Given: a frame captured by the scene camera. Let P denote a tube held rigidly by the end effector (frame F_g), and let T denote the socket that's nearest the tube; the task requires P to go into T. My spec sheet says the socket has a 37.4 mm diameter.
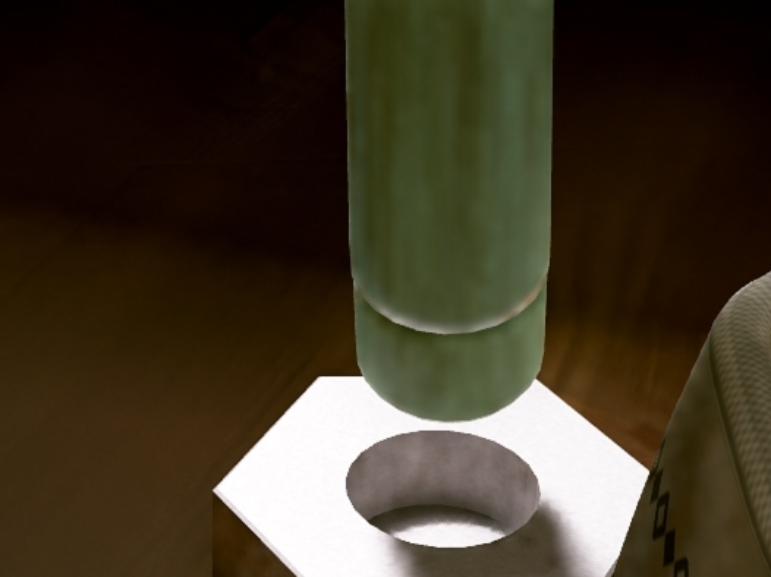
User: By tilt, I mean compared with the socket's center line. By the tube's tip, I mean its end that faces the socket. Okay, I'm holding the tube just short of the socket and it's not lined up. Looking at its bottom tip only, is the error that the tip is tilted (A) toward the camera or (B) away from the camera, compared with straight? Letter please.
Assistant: B

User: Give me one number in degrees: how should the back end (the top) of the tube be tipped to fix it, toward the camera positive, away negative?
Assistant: -15°

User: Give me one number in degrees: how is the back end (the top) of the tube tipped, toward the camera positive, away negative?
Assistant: +15°

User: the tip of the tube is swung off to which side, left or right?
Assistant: right

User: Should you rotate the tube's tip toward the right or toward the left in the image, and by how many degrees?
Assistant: Toward the left, 3°

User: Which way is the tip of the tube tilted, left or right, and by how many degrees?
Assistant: Right, 3 degrees
